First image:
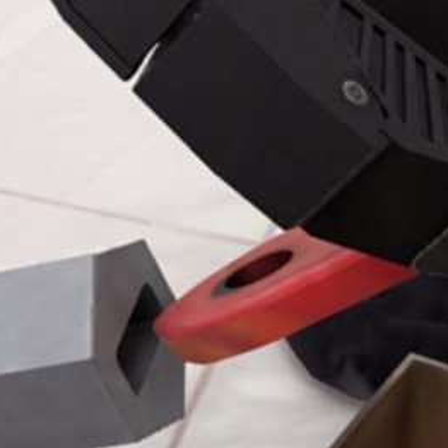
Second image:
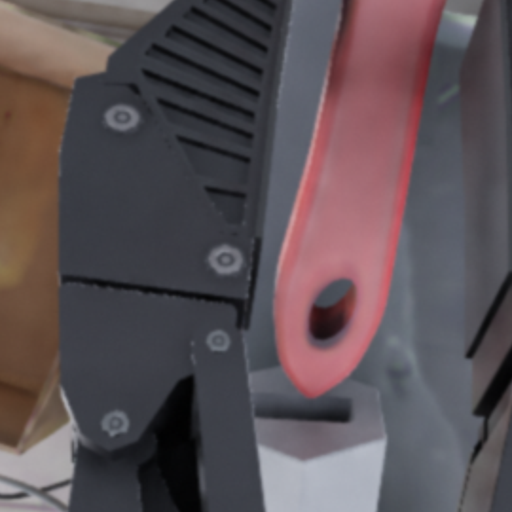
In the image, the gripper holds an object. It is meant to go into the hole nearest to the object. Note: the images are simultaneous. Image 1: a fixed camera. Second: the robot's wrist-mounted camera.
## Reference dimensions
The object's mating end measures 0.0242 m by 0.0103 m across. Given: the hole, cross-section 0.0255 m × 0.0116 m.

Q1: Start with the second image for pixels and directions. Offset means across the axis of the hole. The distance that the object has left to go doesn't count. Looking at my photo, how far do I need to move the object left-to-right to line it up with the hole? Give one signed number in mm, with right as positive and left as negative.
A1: -1.6 mm
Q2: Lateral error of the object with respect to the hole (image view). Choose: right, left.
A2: Right
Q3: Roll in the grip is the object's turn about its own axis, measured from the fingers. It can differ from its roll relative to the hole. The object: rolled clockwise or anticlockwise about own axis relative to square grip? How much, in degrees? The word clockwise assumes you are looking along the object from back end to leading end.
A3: 0.1° clockwise
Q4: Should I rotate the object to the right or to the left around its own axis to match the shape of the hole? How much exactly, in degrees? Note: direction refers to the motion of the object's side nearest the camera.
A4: 2.3° right
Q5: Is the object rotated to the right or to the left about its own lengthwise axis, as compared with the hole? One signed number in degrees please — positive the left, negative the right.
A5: 2.3
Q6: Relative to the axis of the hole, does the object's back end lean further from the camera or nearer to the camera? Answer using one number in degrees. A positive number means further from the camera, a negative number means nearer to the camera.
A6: -16.6
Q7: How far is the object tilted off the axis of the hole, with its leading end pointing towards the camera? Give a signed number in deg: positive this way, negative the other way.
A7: -16.6
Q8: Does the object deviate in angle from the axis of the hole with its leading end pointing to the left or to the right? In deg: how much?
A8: 4.2° left
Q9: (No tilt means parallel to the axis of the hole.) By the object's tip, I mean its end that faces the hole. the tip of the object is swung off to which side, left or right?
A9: left
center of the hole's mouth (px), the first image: (141, 337)
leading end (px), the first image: (165, 339)
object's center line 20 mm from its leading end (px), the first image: (237, 305)
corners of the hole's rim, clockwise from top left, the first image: (146, 277), (168, 319), (137, 399), (113, 356)
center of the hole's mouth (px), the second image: (301, 407)
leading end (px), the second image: (310, 386)
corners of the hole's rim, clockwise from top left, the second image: (248, 391), (352, 397), (355, 423), (247, 417)
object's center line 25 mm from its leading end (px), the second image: (326, 310)
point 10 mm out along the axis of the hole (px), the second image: (304, 370)
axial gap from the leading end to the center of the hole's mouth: 5.8 mm
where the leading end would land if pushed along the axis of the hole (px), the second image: (307, 407)
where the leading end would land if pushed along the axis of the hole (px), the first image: (140, 343)
